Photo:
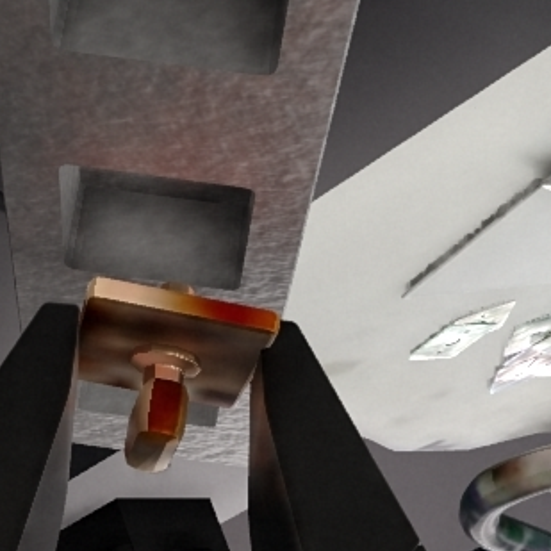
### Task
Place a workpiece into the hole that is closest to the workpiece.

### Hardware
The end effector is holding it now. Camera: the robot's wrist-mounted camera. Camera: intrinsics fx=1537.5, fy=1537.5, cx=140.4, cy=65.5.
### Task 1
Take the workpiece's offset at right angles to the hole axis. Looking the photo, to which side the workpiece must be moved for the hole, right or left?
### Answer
Left
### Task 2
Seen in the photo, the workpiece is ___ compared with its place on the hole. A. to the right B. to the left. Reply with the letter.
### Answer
A
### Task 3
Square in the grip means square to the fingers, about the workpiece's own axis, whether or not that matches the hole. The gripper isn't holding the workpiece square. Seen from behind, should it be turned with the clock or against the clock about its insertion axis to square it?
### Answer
It should be turned against the clock.
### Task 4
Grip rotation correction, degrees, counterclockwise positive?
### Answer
+6°
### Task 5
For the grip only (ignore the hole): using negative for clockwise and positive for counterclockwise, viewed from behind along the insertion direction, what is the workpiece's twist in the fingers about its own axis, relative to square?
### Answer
-6°
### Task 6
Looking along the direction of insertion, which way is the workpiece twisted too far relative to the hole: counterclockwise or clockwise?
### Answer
clockwise
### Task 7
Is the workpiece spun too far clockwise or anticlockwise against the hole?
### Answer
clockwise
